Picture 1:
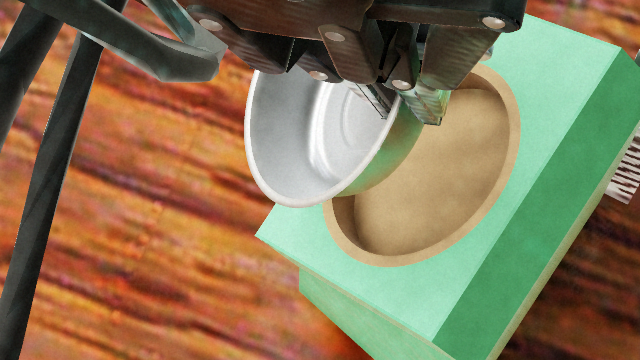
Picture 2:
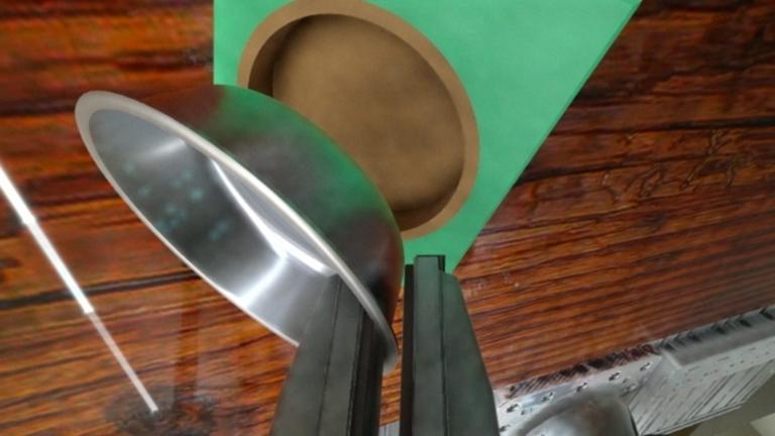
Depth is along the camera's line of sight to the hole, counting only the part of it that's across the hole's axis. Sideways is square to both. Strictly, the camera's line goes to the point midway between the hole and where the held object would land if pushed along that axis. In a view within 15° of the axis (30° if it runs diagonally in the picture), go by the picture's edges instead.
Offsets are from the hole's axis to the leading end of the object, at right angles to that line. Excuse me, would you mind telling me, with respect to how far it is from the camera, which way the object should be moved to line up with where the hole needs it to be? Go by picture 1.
Farther from the camera
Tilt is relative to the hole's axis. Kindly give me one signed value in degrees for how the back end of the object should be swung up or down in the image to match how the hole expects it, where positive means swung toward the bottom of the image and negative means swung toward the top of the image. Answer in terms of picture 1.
-15°
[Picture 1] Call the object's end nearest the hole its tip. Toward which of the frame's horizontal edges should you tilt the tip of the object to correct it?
Toward the bottom edge
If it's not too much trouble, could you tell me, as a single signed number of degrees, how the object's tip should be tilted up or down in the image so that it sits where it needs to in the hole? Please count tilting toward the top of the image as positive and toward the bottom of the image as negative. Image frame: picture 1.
-15°
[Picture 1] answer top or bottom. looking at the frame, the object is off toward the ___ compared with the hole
top
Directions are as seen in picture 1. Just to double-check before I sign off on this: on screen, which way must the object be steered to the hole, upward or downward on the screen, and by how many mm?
Downward, 4.2 mm
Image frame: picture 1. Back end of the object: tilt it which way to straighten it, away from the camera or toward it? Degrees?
Toward the camera, 4°
